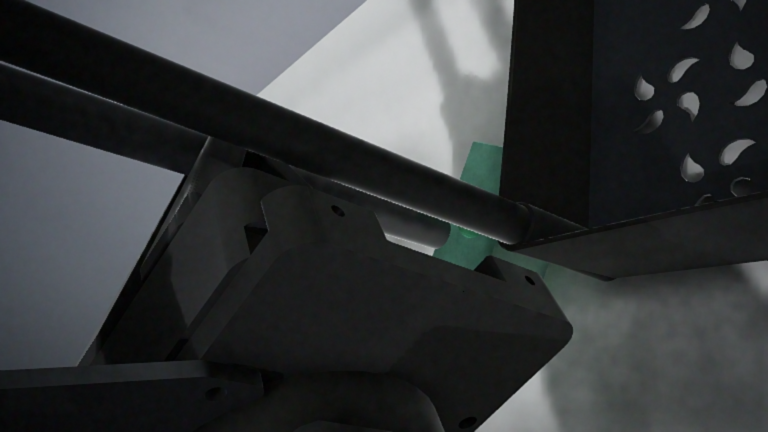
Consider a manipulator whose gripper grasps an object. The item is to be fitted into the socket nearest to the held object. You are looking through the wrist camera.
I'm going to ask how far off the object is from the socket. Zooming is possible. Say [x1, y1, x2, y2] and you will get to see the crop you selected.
[310, 140, 520, 350]
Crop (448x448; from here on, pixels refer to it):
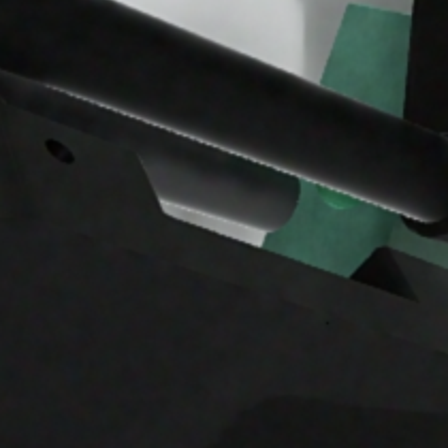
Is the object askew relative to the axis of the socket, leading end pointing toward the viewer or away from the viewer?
away
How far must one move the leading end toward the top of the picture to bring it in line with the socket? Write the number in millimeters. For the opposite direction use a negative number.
10.7
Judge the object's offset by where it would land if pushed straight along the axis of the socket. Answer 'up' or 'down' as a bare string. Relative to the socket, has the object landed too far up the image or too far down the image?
down
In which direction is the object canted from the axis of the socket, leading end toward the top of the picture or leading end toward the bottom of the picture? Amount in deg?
up, 0.9°
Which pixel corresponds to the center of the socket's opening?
(352, 157)
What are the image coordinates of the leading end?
(275, 196)
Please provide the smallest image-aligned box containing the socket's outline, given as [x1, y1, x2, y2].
[314, 106, 391, 208]
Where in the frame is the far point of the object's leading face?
(251, 187)
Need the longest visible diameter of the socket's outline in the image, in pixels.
106 px
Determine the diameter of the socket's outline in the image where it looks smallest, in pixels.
71 px
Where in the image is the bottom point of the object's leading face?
(262, 232)
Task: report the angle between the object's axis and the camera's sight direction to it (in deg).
46.7°
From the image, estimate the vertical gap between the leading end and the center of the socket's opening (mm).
13.4 mm
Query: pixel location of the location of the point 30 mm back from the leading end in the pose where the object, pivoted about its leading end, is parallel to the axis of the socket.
(135, 148)
